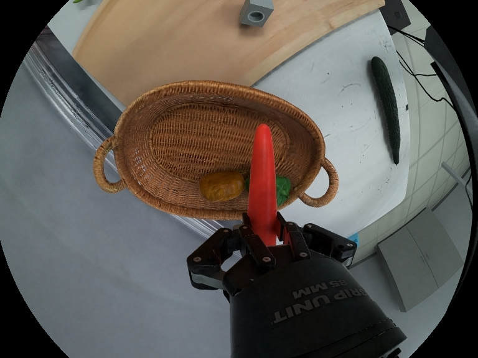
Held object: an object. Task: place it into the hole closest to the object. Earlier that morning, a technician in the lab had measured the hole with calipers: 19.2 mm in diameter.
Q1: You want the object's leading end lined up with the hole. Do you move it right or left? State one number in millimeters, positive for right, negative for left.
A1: 1.8
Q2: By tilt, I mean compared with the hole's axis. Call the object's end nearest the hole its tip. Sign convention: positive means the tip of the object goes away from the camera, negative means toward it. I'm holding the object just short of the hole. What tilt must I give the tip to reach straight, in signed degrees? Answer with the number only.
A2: 9.4
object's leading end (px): [262, 124]
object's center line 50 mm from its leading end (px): [264, 170]
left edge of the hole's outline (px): [248, 17]
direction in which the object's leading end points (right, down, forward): [-0.04, -0.97, -0.25]
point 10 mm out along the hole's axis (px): [256, 20]
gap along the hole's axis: 160.3 mm
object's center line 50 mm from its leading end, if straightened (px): [264, 171]
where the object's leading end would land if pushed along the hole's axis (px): [254, 17]
